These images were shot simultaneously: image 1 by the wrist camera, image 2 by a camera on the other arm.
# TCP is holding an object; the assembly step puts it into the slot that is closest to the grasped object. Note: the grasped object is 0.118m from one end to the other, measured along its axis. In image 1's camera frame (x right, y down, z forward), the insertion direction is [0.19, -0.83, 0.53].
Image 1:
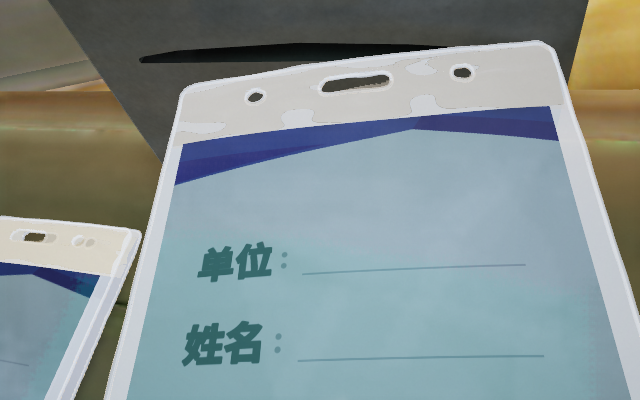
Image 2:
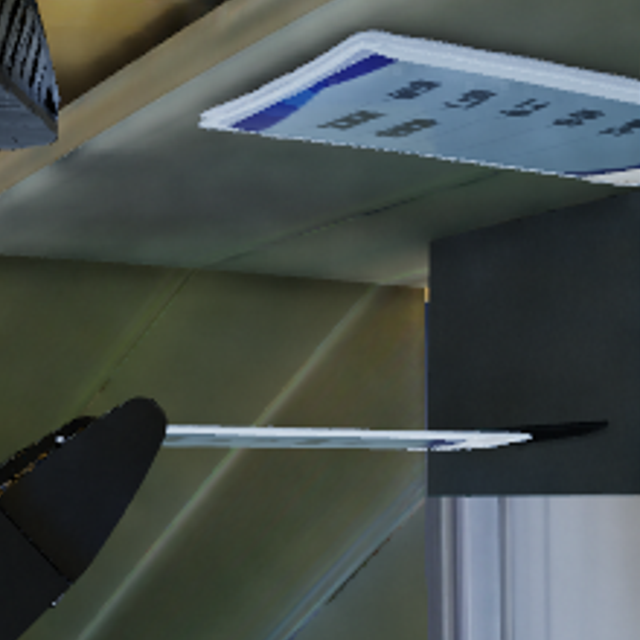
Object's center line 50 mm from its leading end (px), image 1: (357, 293)
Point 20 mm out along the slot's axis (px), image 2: (468, 432)
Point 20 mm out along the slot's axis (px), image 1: (266, 121)
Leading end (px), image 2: (481, 443)
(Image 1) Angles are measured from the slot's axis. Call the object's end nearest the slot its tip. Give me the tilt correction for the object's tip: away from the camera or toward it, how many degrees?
Toward the camera, 3°
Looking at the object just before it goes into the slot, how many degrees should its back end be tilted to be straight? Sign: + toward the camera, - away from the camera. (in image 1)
-3°
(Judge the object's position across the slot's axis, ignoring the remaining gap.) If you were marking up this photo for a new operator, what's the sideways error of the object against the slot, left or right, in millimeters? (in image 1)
Right, 13.8 mm
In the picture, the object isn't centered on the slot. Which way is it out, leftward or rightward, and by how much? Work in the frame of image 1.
Rightward, 13.8 mm
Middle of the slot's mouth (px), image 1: (289, 52)
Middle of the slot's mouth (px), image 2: (528, 434)
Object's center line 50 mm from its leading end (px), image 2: (316, 439)
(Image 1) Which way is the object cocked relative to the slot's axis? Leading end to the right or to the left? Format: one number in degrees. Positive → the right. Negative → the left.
-9
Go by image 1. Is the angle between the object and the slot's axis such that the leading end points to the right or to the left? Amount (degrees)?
Left, 9°
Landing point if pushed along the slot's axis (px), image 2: (498, 443)
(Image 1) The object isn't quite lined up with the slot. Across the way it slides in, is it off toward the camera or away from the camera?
toward
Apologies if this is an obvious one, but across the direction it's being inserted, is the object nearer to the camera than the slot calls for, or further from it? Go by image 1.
nearer
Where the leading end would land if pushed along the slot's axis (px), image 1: (359, 42)
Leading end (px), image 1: (355, 61)
